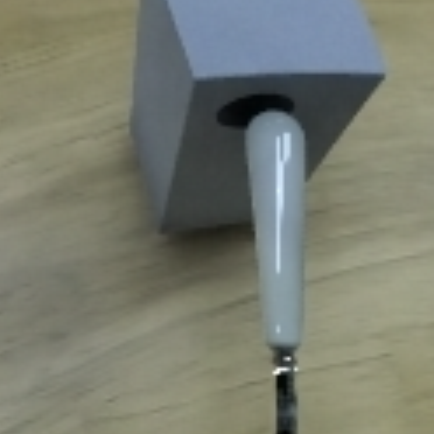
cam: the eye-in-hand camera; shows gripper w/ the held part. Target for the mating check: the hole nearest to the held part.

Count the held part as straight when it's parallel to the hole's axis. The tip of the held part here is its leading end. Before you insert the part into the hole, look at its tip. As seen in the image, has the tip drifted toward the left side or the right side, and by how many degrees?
The right side, 11.4 degrees
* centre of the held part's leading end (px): (273, 112)
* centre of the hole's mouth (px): (255, 111)
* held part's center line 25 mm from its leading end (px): (279, 202)
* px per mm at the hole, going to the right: 4.2
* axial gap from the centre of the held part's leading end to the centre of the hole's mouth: 2 mm
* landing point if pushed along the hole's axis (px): (270, 104)
